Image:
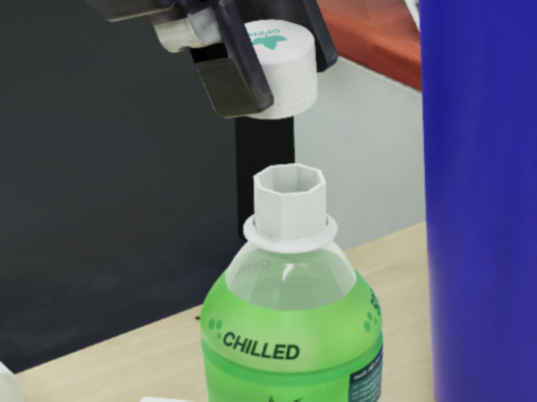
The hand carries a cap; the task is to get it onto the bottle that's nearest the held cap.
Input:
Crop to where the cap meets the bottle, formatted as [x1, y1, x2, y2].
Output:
[140, 10, 410, 280]
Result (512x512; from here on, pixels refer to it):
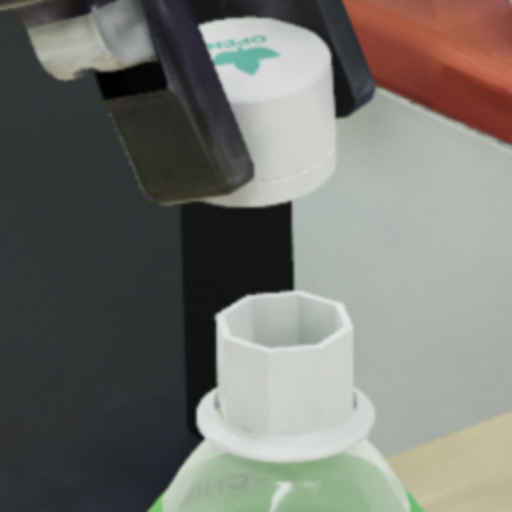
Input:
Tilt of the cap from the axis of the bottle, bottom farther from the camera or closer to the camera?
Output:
Farther
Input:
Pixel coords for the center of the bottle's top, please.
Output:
(283, 321)
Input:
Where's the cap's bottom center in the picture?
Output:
(249, 163)
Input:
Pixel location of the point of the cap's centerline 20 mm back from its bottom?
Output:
(244, 60)
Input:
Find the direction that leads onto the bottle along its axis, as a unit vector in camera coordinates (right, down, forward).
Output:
[0.02, 0.89, 0.46]
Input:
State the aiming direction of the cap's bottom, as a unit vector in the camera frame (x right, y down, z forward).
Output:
[0.04, 0.83, 0.56]
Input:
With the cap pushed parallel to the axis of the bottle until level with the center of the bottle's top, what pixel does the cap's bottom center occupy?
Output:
(252, 327)
